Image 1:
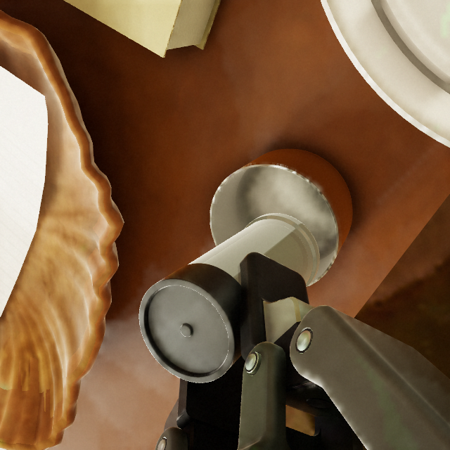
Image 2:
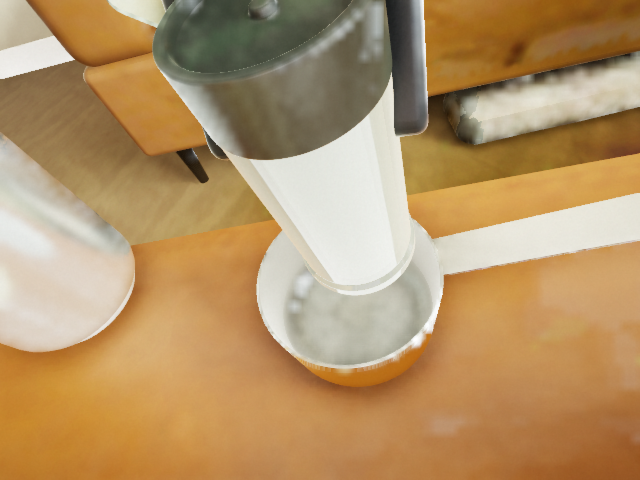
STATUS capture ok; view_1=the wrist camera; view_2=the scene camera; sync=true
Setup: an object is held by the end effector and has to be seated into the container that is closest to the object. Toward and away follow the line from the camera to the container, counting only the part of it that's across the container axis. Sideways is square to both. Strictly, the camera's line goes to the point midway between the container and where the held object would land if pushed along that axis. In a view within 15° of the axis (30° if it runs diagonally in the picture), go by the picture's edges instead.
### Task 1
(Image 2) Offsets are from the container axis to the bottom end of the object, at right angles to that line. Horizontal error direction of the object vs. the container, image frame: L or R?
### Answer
R
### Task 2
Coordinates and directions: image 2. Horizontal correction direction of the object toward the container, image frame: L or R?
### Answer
L
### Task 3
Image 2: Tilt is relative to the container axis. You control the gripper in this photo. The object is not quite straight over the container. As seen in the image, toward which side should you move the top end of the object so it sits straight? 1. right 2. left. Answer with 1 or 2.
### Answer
1
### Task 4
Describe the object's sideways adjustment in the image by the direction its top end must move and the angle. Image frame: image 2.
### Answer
Right, 5°
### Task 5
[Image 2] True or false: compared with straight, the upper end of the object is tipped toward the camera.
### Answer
True
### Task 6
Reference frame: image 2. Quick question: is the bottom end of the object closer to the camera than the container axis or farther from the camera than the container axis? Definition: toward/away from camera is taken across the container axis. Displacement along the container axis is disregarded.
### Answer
Farther
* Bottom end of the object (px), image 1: (279, 253)
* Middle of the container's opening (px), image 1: (270, 230)
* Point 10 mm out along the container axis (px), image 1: (260, 240)
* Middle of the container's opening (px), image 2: (345, 272)
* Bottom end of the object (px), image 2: (357, 242)
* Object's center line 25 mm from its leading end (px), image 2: (338, 194)
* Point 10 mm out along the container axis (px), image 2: (339, 254)
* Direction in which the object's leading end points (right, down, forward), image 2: [0.27, 0.46, 0.84]
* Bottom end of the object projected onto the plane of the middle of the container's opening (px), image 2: (358, 247)
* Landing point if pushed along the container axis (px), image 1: (281, 250)
